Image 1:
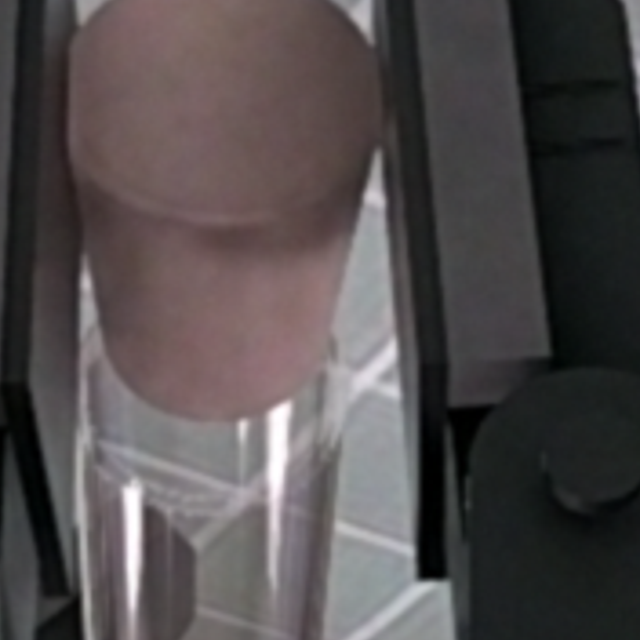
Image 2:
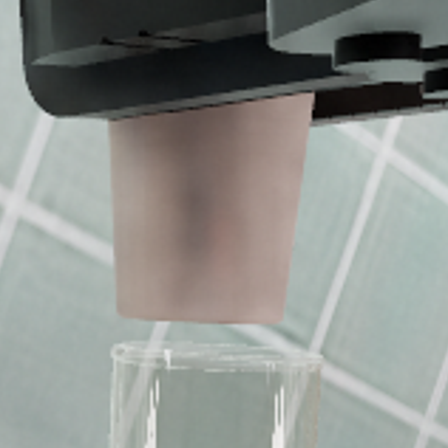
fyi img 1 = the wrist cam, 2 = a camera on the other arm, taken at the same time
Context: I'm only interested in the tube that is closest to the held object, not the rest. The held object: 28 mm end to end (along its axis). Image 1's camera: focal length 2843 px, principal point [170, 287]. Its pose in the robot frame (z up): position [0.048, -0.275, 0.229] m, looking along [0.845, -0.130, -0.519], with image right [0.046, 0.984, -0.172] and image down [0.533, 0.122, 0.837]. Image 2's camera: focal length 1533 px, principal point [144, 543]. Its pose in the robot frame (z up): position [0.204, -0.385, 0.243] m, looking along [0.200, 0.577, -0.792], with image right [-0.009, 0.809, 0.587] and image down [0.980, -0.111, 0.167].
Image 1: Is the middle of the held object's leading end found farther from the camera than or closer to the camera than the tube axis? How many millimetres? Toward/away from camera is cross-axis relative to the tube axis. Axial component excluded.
2.8 mm farther
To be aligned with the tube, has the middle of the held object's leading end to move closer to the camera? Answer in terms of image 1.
Yes
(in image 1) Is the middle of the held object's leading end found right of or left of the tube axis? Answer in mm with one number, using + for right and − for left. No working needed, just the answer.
0.3
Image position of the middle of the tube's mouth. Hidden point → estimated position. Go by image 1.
[209, 382]
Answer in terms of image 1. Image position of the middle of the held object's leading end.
[214, 328]
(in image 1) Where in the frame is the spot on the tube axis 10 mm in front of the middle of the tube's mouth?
[210, 306]
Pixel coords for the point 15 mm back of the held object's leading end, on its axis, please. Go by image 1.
[217, 204]
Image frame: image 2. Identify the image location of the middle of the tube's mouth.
[217, 350]
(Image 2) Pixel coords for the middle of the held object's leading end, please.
[199, 321]
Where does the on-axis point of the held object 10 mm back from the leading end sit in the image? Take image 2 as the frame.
[204, 211]
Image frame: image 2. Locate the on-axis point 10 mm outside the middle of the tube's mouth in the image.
[224, 239]
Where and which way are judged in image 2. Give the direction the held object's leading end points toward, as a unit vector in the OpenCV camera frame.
[-0.04, 0.99, 0.17]
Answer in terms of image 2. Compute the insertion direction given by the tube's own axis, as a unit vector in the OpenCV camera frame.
[-0.05, 0.98, 0.18]
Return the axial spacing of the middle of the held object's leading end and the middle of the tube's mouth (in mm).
2.5
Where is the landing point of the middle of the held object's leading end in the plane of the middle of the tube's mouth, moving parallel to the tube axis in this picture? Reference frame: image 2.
[197, 348]
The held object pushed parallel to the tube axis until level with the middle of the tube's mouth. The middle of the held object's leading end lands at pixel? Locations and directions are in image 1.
[214, 347]
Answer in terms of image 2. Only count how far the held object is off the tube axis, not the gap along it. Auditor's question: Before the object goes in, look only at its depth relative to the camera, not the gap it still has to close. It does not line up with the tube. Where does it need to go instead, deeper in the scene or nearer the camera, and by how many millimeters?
Nearer the camera, 2.1 mm
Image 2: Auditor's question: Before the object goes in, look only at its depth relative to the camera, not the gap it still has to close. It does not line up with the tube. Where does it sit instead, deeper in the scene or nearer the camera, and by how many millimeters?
Deeper in the scene, 2.1 mm
